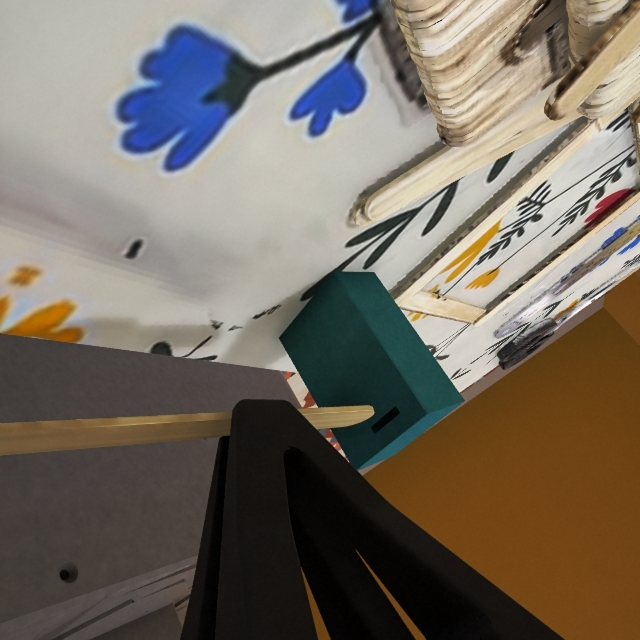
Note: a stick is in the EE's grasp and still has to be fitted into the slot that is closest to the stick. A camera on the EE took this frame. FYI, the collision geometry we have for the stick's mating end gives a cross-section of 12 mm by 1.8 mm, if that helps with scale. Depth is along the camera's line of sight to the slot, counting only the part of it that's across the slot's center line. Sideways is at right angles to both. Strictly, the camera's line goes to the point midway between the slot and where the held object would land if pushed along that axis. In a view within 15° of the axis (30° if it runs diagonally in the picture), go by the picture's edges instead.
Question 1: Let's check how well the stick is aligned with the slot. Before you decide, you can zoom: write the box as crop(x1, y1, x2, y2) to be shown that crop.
crop(290, 330, 430, 470)
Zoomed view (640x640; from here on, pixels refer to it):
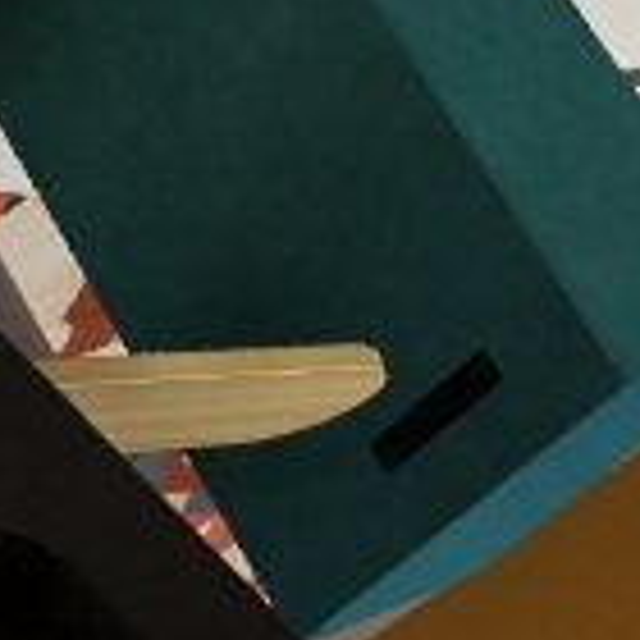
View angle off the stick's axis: 45°

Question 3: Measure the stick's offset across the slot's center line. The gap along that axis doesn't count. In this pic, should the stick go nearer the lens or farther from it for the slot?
Farther

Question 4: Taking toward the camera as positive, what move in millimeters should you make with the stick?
-2.7 mm
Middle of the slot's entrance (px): (434, 413)
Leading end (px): (357, 390)

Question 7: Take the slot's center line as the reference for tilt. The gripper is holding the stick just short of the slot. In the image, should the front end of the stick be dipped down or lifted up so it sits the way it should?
up

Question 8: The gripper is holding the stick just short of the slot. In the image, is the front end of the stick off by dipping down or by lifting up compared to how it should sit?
down
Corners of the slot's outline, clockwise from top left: (367, 445), (483, 346), (504, 379), (386, 477)
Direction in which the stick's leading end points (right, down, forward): [0.77, 0.07, 0.64]
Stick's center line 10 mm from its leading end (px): (241, 398)
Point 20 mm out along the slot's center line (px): (237, 478)

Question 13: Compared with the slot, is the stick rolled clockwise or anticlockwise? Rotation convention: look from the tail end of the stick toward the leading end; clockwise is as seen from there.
Clockwise

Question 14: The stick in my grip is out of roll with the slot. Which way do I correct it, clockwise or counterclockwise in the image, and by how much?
Counterclockwise, by 8°.

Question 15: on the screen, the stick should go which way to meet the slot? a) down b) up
a

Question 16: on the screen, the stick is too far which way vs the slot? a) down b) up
b
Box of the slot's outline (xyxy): [367, 346, 504, 477]

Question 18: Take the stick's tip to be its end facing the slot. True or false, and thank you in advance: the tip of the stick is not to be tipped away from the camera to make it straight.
False
